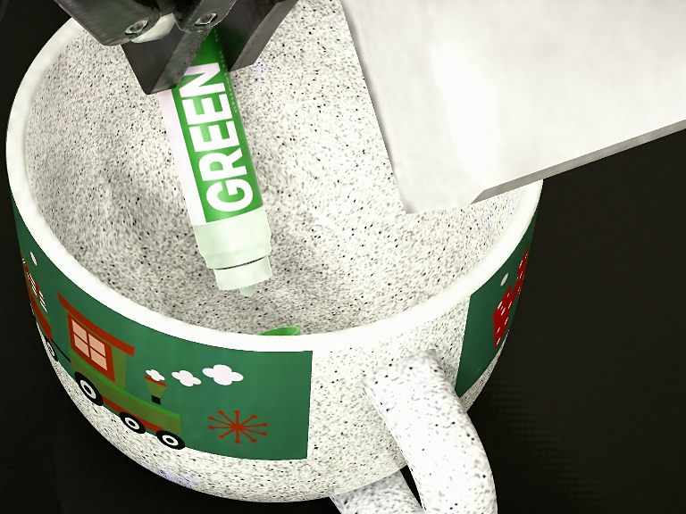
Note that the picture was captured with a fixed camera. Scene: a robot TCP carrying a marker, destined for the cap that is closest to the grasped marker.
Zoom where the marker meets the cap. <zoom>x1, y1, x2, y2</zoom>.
<zoom>40, 80, 400, 440</zoom>
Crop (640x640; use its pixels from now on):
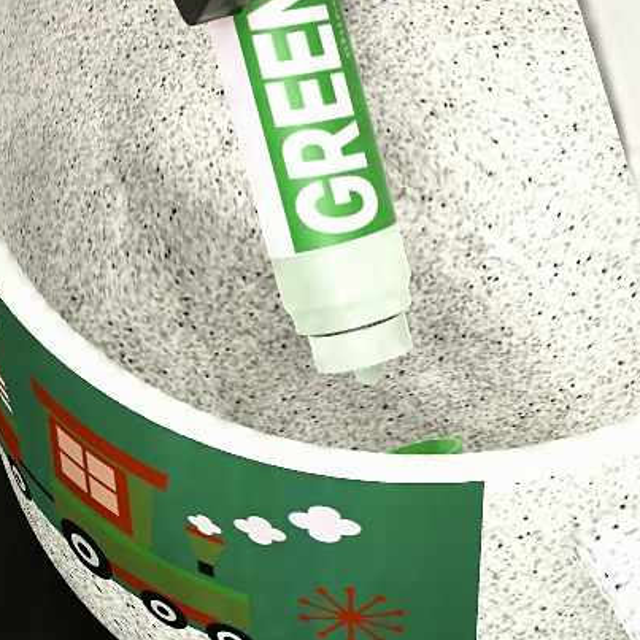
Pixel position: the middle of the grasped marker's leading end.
[372, 384]
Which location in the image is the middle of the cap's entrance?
[406, 458]
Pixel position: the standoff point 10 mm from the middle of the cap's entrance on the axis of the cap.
[385, 390]
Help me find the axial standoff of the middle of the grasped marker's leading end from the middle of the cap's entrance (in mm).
11.6 mm
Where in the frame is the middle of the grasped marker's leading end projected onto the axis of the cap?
[381, 379]
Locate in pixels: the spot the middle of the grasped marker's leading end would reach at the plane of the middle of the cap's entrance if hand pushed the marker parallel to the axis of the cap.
[397, 463]
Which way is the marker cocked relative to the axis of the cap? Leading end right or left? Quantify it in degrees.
Left, 3 degrees
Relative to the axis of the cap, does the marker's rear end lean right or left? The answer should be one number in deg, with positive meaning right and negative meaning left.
3
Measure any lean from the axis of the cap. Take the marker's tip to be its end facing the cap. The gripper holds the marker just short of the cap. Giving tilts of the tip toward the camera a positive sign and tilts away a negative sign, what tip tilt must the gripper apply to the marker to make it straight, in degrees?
-2°
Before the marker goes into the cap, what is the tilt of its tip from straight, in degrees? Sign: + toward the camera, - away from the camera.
+2°
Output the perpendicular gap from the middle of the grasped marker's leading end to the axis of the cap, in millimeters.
1.9 mm
